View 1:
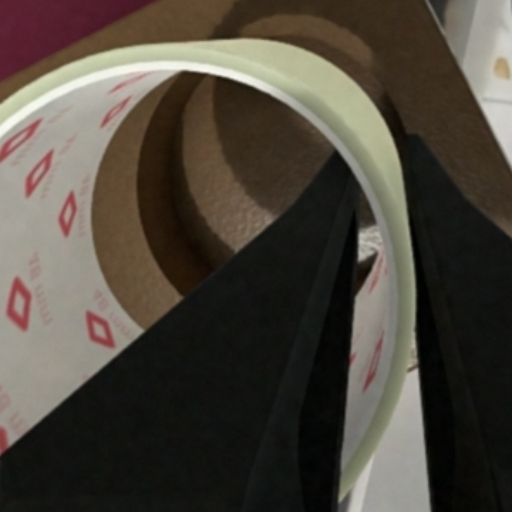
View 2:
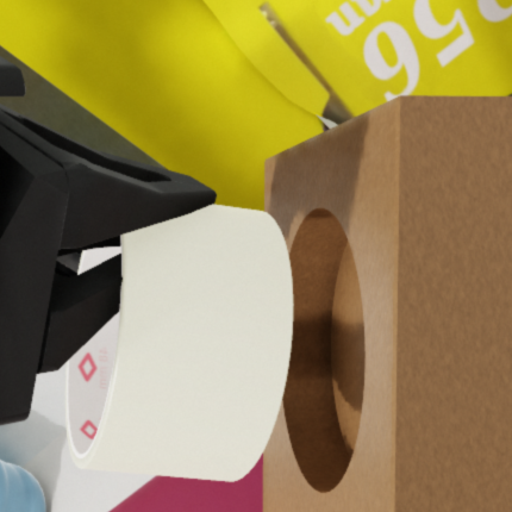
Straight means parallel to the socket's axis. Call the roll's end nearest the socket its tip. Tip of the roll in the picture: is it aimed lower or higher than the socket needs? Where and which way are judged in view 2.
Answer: lower

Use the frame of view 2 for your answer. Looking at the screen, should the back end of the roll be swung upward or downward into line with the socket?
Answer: downward

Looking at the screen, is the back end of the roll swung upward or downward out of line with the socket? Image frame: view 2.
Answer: upward

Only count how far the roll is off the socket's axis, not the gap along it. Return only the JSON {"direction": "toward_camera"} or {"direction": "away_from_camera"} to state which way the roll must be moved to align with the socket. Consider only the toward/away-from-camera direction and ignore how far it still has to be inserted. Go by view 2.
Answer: {"direction": "away_from_camera"}

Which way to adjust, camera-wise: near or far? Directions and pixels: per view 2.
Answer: Far.

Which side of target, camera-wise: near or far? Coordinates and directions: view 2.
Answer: Near.

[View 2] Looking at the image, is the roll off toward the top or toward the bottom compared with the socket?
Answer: It's off toward the top of the image.

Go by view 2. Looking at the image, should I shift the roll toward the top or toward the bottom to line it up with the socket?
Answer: Shift it toward the bottom of the image.

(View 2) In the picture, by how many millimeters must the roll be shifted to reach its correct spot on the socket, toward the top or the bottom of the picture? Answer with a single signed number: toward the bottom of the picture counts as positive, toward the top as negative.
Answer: +1.6 mm

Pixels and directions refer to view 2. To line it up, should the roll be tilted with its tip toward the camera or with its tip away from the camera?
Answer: Tilt it 6° with its tip toward the camera.

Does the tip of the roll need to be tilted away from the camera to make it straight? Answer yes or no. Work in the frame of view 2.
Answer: no

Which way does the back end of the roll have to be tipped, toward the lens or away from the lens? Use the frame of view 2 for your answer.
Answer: Away from the lens
